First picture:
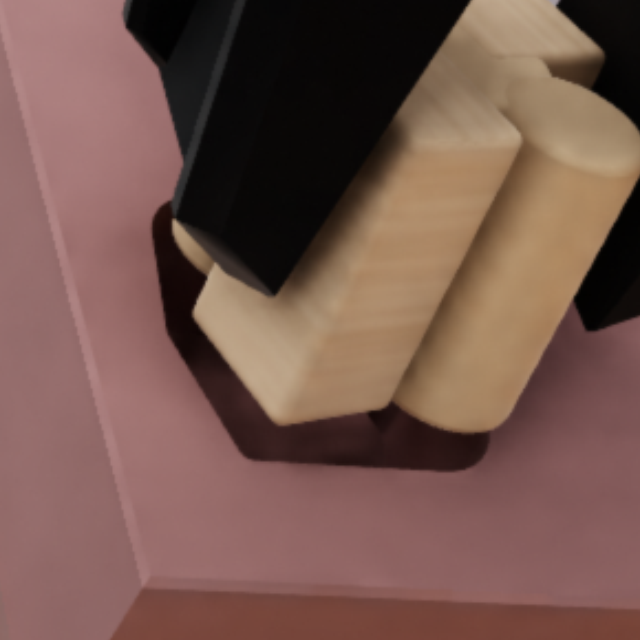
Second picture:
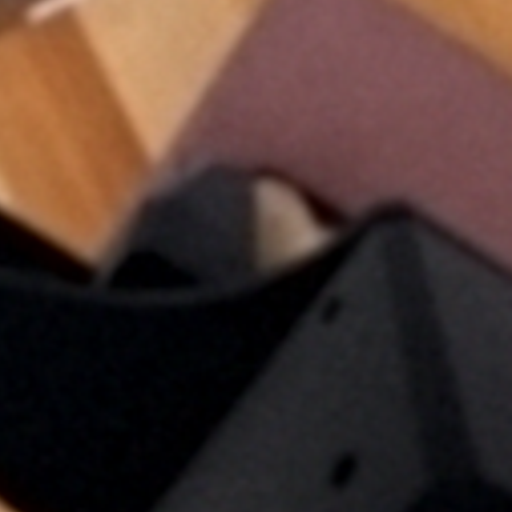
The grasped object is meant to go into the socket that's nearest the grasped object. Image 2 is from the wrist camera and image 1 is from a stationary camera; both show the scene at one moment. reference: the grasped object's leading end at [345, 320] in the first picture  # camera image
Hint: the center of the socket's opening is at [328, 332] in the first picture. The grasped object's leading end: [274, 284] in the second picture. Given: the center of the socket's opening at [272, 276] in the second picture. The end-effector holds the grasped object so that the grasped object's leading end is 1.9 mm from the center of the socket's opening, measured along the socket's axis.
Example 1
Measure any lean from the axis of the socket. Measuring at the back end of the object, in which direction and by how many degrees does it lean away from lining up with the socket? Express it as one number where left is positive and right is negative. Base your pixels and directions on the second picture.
-2°
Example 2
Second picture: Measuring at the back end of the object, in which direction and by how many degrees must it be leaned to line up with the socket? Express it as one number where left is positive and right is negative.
+2°
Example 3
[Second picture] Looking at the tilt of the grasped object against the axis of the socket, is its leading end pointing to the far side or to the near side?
far side
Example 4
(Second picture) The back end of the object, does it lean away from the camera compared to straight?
No
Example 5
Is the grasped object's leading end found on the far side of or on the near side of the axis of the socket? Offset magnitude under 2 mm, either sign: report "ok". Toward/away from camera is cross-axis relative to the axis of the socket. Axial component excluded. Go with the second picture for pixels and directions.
ok
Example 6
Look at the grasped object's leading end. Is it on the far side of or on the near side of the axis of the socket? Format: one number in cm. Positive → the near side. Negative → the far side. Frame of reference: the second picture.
-0.06
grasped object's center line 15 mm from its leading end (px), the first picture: [418, 170]
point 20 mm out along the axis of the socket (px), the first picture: [443, 151]
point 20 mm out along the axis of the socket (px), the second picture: [279, 328]
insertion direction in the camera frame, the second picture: [0.00, -0.23, 0.97]
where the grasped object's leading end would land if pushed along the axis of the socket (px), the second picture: [273, 279]
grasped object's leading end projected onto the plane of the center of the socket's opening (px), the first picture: [335, 336]
